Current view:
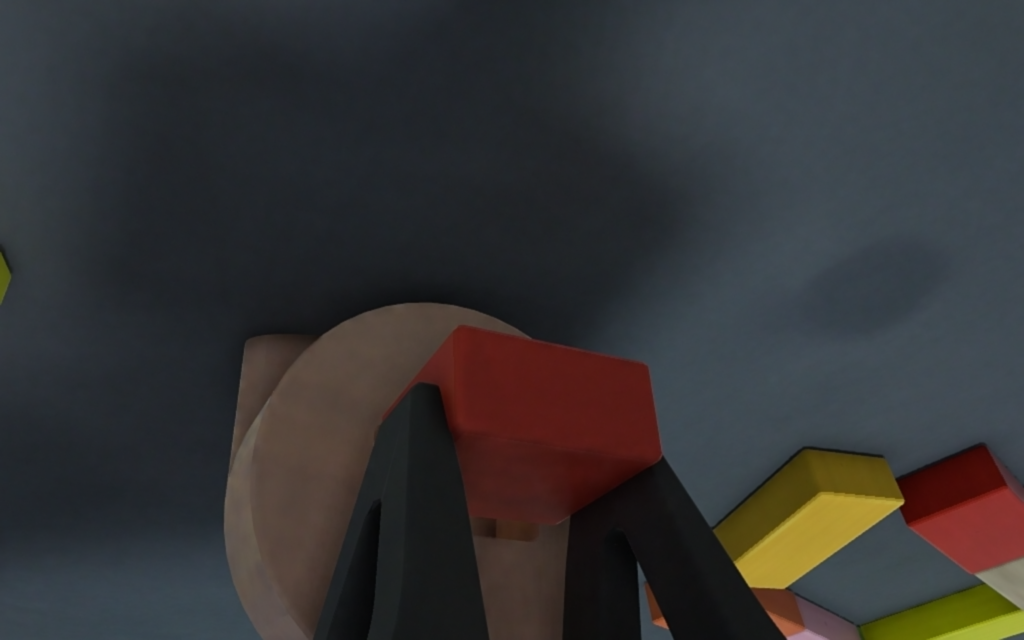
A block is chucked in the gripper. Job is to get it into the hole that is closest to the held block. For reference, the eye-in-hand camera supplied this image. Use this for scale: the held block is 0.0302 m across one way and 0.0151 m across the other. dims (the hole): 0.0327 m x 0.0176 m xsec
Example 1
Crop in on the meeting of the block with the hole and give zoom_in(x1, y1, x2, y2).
zoom_in(130, 140, 630, 640)
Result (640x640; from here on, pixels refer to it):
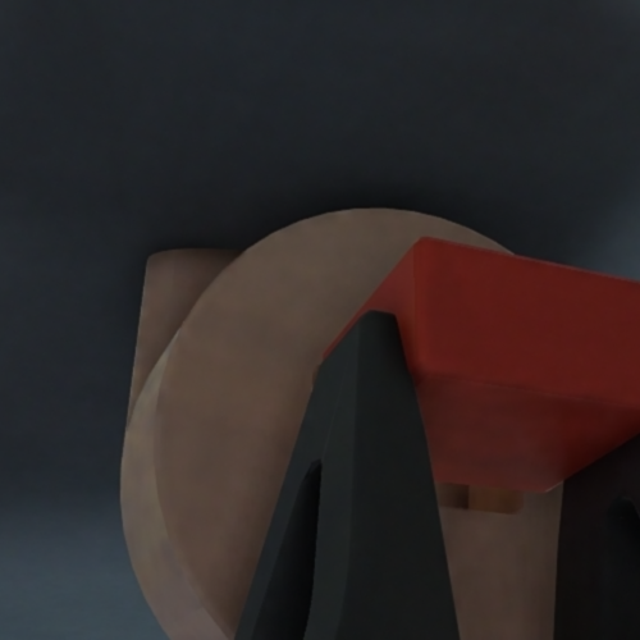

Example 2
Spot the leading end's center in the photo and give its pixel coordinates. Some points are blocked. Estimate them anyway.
(435, 425)

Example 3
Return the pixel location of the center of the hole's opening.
(420, 440)

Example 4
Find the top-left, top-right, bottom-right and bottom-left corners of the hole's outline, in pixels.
(313, 362), (522, 397), (523, 515), (302, 490)

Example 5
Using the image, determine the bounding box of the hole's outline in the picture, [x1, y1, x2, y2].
[302, 362, 523, 515]

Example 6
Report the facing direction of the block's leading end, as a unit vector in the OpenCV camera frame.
[-0.45, 0.49, 0.75]

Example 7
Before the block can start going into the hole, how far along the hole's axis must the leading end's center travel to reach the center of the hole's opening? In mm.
18 mm

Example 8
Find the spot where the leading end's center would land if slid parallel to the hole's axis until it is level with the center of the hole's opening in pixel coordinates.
(381, 459)

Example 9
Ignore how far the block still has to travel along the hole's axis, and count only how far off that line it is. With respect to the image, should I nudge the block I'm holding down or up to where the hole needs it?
up

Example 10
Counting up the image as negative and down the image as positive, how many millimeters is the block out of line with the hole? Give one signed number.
+3 mm

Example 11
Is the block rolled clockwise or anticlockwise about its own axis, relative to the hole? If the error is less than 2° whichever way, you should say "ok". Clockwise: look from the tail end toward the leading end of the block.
ok

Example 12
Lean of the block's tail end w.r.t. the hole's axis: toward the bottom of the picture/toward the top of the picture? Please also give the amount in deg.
Up, 5°

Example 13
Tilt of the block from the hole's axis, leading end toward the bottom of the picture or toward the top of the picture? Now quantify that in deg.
Down, 5°
